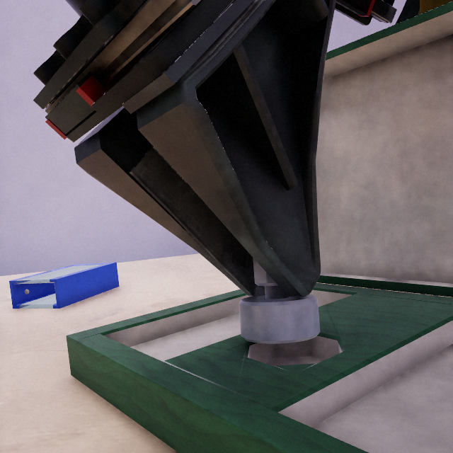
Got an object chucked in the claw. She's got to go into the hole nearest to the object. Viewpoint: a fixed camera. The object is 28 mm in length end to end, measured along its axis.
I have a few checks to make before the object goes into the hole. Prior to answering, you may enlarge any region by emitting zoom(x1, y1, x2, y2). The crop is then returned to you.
zoom(190, 180, 430, 420)
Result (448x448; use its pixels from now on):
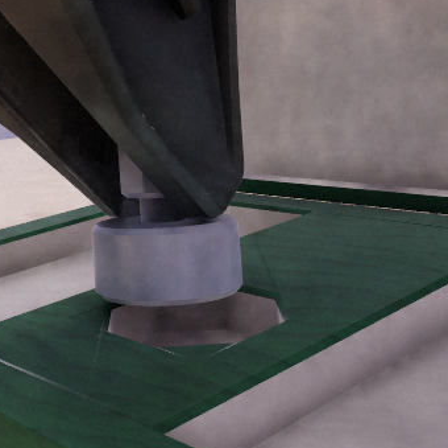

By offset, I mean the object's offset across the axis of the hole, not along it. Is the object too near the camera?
No

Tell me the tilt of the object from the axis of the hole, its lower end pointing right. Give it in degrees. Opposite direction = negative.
-1.1

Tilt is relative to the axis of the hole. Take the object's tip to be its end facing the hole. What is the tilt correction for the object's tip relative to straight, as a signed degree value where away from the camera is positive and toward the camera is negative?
+6.8°

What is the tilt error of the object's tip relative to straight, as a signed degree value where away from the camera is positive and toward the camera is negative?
-6.8°

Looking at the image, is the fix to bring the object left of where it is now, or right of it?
The fix is to bring it right.
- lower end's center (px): [168, 291]
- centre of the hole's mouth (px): [192, 310]
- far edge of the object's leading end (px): [168, 278]
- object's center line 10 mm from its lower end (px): [164, 234]
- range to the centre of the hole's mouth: 14.9 cm
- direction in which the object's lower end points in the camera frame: [0.07, 1.00, -0.06]
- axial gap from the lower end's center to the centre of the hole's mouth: 2 mm
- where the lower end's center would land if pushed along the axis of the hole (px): [170, 303]
